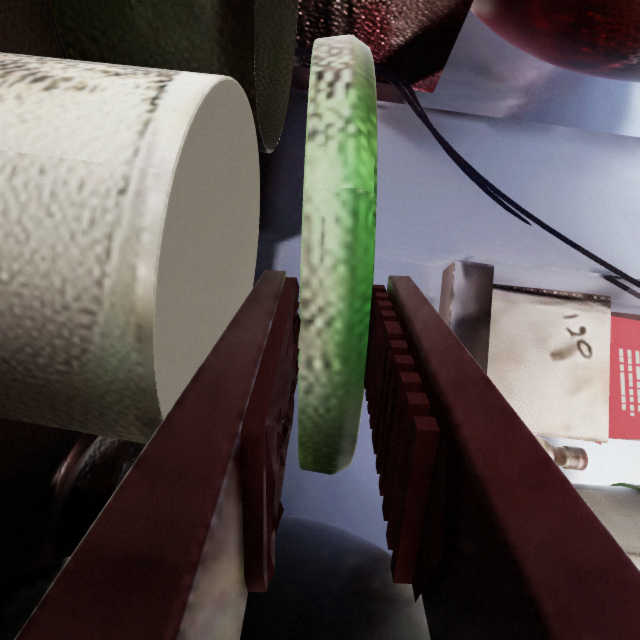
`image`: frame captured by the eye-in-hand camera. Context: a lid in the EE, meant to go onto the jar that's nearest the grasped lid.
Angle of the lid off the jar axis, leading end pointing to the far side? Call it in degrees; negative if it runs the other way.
-1

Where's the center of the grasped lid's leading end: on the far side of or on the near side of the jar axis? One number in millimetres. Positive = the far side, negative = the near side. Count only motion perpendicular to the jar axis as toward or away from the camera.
-5.0

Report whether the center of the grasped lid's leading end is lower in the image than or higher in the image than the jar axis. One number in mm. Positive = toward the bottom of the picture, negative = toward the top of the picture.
-5.4

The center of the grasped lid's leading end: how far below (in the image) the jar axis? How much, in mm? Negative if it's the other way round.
-5.4

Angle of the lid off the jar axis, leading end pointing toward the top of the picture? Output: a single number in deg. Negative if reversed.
-6

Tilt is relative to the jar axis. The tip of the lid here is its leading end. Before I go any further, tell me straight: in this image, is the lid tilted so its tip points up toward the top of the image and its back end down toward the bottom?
No

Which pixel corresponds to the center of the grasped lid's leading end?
[309, 267]

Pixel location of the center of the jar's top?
[225, 272]

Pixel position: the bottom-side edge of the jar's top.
[205, 438]

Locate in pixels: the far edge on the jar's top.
[255, 274]

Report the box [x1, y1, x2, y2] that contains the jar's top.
[153, 76, 260, 451]

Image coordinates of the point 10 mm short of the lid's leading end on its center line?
[341, 268]

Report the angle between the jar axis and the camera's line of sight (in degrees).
76 degrees

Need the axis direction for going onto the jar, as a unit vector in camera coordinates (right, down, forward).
[-0.99, -0.14, 0.01]

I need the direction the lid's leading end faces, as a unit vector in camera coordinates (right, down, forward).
[-1.00, -0.04, 0.00]

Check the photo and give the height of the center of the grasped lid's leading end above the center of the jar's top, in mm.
27.0 mm

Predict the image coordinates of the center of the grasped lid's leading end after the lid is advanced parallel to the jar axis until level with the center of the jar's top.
[223, 254]

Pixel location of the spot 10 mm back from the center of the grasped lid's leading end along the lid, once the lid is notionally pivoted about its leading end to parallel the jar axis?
[341, 271]

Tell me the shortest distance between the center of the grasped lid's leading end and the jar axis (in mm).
7.4 mm
